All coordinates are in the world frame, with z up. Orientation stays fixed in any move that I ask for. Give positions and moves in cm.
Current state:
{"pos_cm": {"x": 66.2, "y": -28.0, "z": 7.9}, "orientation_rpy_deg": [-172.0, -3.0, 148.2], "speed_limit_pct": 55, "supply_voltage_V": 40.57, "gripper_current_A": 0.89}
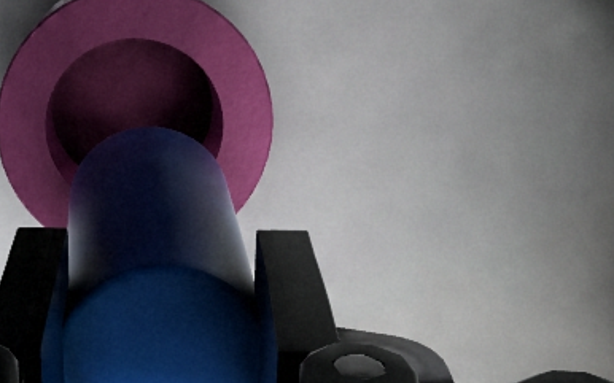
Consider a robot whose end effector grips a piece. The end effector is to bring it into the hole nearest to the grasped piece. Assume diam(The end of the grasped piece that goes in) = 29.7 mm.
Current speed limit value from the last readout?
55%
